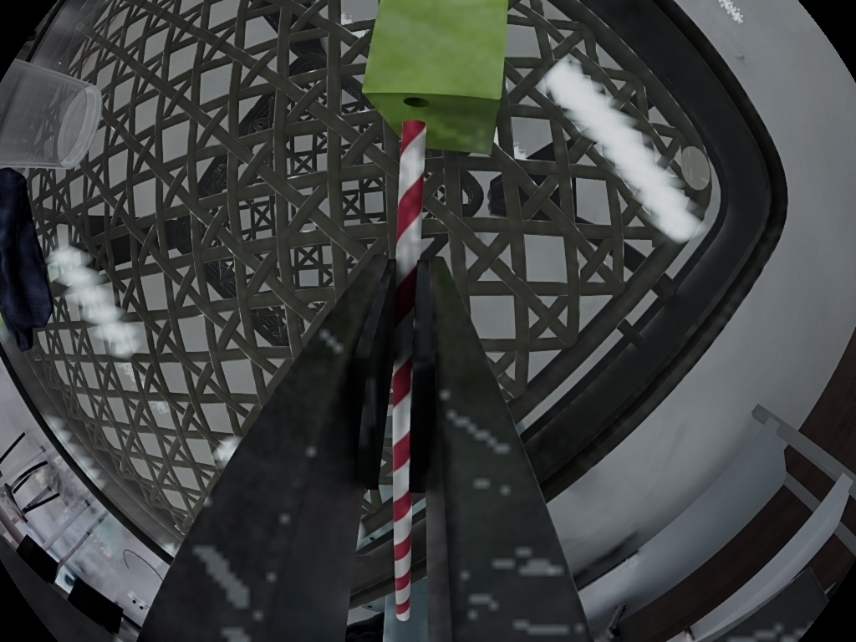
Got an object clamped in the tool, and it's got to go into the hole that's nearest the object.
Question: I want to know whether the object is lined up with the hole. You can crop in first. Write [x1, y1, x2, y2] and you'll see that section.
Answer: [330, 60, 480, 210]
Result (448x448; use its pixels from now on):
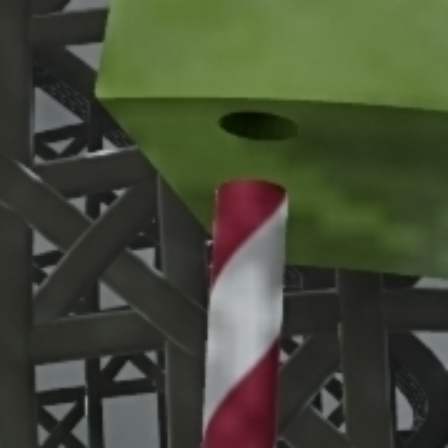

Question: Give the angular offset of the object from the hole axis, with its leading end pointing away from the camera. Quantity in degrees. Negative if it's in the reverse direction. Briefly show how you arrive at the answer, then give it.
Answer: If it were straight, the object would be seen about 72° from end-on
It's seen about 68° from end-on
Its back end leans 72 - 68 = 4° towards the camera, so its leading end points away from the camera
=> 4

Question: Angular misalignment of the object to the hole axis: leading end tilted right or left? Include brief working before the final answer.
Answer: Leading end at (251, 192)
10 mm back along its center line: (246, 290)
If it were straight, that would be at (238, 292)
The difference has a component of 7.4 px right
At about 10.99 px/mm, that's 7.4 / 10.99 = 0.7 mm
Its back end leans asin(0.7 / 10) = 4° that way, so its leading end points left
=> left

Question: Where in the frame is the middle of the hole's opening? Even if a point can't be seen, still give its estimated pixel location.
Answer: (259, 126)

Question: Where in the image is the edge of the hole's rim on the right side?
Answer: (300, 131)

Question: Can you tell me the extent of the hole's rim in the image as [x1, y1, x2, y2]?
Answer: [218, 111, 300, 140]

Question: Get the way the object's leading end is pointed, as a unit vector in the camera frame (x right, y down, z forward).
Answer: [0.04, -0.98, -0.19]

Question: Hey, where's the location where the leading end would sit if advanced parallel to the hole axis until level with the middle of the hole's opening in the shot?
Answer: (260, 128)
